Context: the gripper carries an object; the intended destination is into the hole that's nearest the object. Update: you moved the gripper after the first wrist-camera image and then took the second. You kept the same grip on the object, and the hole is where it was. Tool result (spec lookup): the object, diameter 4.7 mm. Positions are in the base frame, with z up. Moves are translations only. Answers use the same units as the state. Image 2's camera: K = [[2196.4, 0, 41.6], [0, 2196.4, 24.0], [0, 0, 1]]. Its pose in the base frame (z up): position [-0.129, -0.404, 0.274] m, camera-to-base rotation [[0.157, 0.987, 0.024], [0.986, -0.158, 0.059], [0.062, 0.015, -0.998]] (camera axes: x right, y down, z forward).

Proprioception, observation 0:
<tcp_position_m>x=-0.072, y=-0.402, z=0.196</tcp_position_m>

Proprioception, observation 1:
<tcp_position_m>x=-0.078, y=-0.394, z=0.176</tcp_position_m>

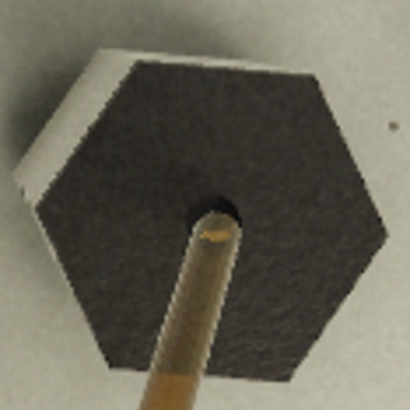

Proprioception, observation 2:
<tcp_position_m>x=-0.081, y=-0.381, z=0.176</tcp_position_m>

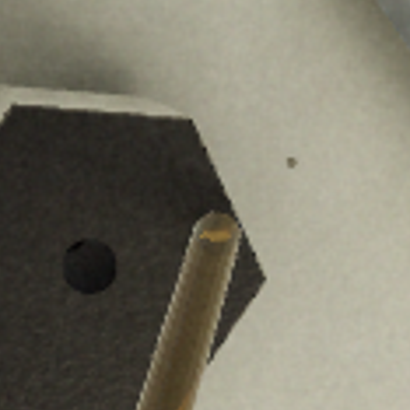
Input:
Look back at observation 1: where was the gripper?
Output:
x=-0.078, y=-0.394, z=0.176
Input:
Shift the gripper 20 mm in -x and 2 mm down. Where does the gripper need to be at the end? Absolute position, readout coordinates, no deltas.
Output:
x=-0.101, y=-0.381, z=0.174
